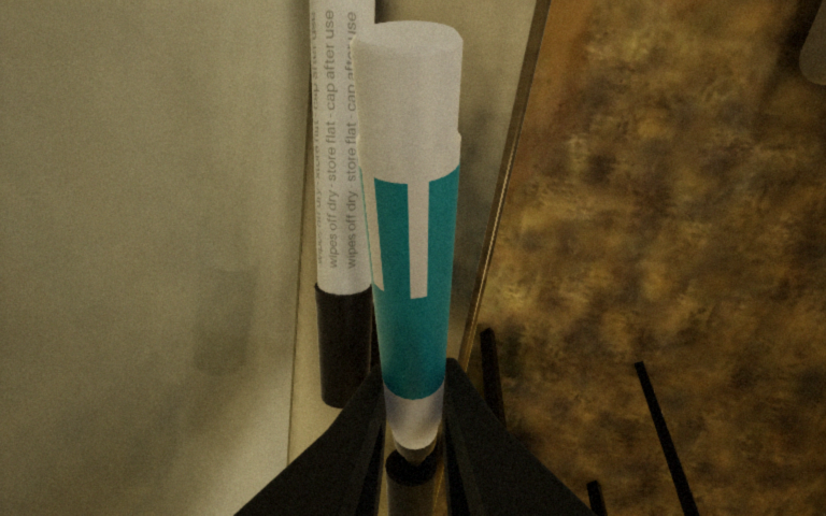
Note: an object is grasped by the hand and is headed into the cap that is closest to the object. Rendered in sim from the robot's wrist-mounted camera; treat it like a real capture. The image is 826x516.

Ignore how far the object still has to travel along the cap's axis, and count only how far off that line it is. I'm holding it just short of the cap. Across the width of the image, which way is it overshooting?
To the right.
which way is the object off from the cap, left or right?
right
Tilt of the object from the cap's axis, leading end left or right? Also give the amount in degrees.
right, 1 degree
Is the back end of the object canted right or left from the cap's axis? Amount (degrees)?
left, 1 degree
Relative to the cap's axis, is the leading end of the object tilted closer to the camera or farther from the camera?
farther
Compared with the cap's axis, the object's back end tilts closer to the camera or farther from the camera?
closer
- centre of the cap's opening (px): (411, 464)
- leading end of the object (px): (415, 463)
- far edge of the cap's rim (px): (411, 448)
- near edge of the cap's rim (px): (410, 482)
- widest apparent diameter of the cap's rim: 42 px
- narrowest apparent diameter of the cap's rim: 33 px
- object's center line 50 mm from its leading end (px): (413, 384)
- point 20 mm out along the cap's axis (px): (411, 416)
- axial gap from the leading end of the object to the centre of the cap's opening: 1.2 mm
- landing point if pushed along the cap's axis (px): (415, 466)
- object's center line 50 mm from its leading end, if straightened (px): (417, 332)
